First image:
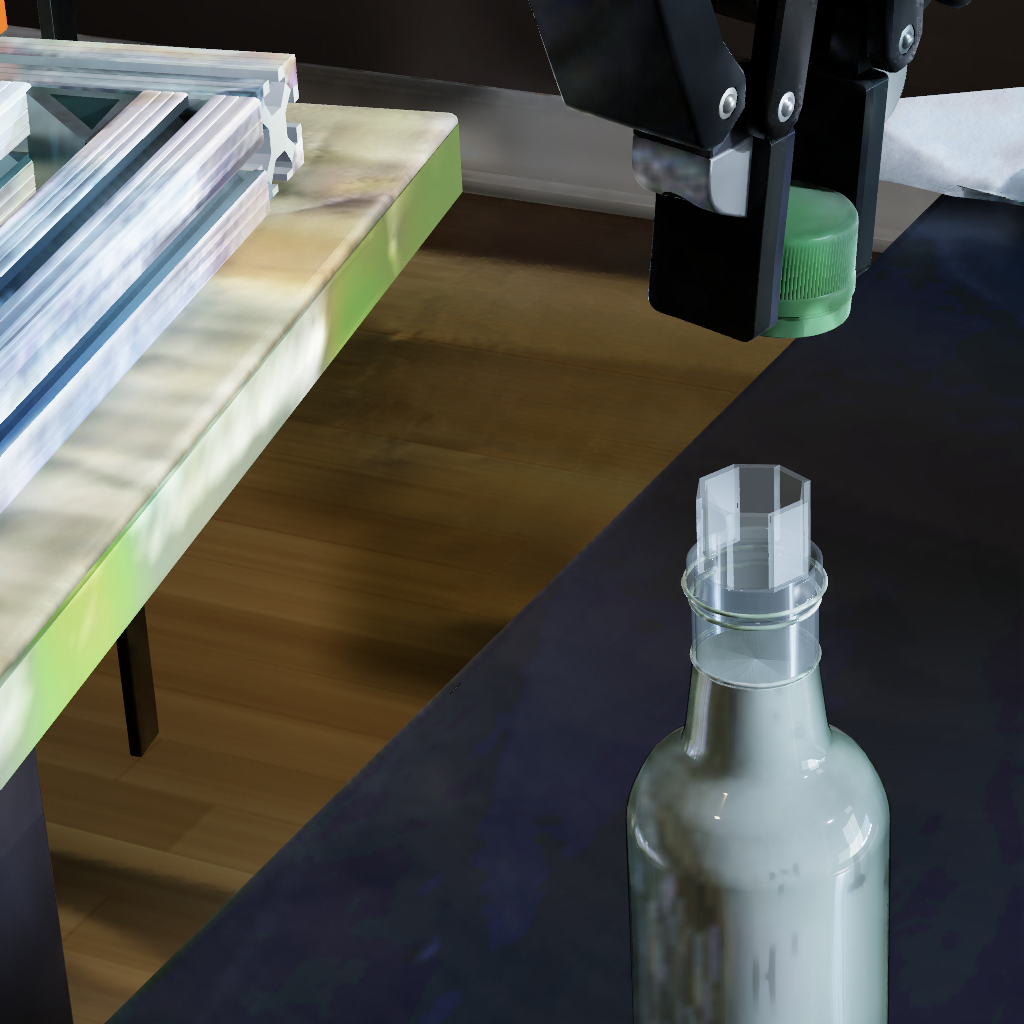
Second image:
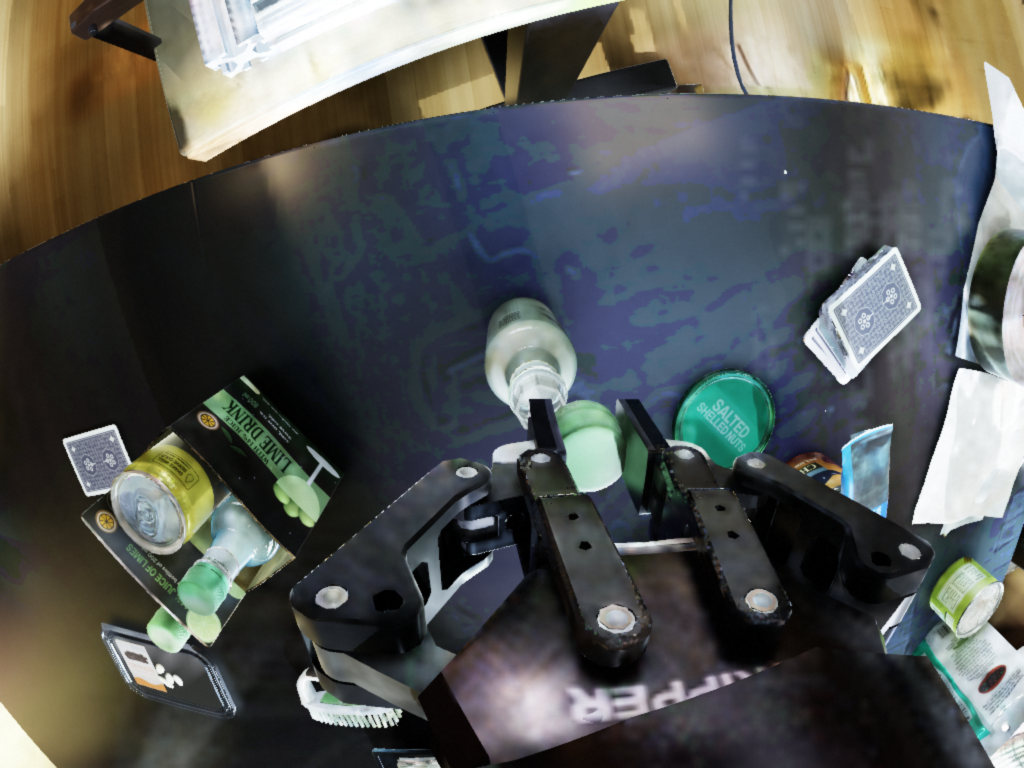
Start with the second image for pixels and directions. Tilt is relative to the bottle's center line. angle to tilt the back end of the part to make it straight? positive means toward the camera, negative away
+5°
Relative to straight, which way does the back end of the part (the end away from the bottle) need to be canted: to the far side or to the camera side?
Camera side
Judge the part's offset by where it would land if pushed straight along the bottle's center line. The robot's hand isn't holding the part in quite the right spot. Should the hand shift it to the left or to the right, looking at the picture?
It should shift it to the left.
